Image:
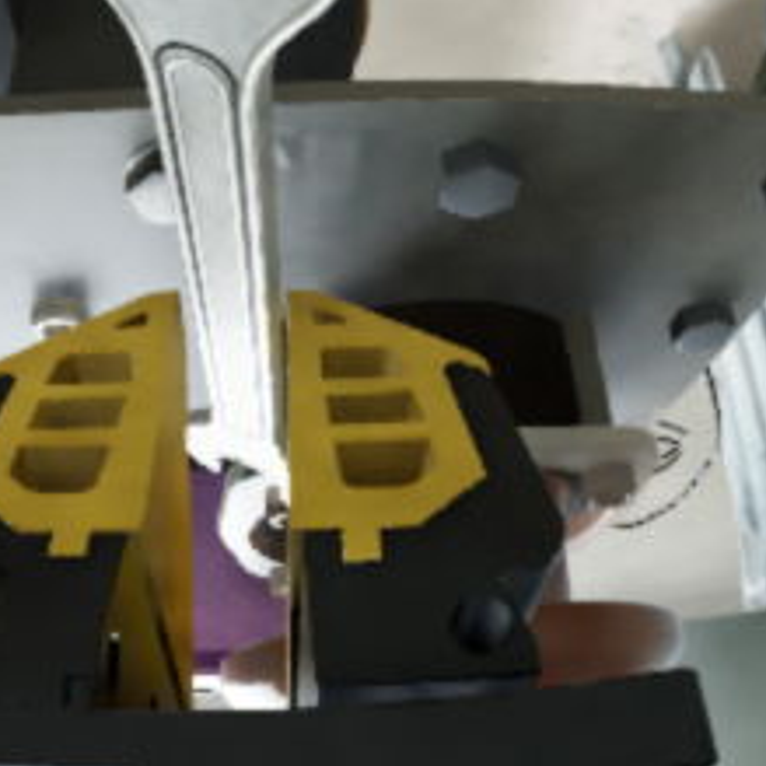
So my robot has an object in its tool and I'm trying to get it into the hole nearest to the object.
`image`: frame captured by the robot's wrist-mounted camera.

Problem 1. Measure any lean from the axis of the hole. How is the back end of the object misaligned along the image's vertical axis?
Tilted down
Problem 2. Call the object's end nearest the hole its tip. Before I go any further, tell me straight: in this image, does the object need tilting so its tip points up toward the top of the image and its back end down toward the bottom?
No
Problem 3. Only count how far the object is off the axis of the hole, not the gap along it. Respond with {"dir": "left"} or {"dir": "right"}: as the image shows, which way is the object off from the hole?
{"dir": "right"}
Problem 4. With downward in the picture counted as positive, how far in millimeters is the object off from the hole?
-18.9 mm
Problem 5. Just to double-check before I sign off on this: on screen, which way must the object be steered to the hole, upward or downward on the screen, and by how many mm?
Downward, 18.9 mm
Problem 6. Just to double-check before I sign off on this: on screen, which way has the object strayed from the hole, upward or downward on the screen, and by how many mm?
Upward, 18.9 mm
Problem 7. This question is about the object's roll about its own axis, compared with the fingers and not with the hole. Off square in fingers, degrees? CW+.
+27°
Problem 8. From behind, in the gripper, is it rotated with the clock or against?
with
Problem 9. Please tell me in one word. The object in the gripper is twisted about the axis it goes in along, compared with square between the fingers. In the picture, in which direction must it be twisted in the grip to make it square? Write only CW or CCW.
CCW
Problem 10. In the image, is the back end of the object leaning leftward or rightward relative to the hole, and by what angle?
Leftward, 2°
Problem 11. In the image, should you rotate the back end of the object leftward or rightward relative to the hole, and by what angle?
Rightward, 2°
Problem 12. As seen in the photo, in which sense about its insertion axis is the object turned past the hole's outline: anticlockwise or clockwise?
clockwise
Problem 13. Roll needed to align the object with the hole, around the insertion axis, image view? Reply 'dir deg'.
ccw 27
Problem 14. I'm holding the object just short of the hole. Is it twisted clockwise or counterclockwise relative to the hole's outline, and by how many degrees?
Clockwise, 27 degrees.
